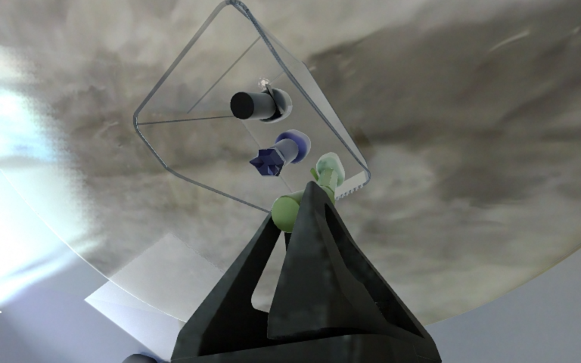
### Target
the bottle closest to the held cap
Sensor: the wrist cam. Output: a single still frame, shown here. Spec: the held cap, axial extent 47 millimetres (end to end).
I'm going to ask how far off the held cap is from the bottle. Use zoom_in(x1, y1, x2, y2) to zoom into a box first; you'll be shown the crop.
zoom_in(270, 150, 380, 260)
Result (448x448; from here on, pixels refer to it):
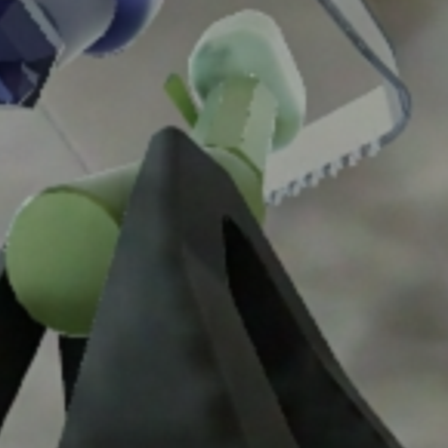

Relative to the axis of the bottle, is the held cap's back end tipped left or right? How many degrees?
Left, 17°

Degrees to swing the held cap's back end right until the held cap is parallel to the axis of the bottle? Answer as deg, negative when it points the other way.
17

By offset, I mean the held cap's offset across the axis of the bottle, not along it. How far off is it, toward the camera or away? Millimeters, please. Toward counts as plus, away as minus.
-1.2 mm

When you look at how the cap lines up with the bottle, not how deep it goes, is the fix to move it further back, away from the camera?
No

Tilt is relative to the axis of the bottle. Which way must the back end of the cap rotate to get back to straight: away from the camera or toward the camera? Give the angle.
Away from the camera, 11°

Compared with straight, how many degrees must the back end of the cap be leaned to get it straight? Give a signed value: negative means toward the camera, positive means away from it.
+11°
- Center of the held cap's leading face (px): (206, 206)
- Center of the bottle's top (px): (218, 185)
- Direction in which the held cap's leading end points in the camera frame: [0.48, -0.06, 0.87]
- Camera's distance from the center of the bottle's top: 14.8 cm
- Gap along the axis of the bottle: 7.0 mm
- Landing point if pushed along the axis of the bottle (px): (211, 190)
